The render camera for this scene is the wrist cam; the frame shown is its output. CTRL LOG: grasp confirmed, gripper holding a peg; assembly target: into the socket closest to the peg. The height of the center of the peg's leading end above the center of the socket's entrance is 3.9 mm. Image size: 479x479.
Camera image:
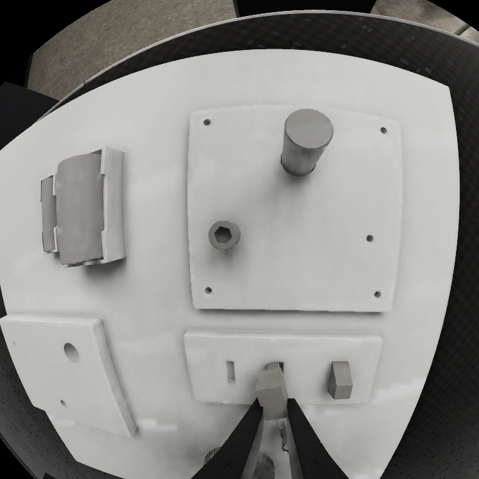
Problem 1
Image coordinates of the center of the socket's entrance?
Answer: (275, 375)
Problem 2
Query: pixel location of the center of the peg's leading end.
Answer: (274, 374)
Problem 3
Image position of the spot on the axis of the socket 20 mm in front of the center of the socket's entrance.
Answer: (274, 396)
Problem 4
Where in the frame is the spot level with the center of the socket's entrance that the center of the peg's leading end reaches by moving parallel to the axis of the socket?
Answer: (274, 370)
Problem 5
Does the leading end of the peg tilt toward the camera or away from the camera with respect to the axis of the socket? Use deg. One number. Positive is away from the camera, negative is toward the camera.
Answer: -2
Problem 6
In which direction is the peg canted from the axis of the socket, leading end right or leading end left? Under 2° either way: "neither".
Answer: neither
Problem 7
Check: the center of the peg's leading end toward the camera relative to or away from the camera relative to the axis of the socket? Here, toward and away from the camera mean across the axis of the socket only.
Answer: toward
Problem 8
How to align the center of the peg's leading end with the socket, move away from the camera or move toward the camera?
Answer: away
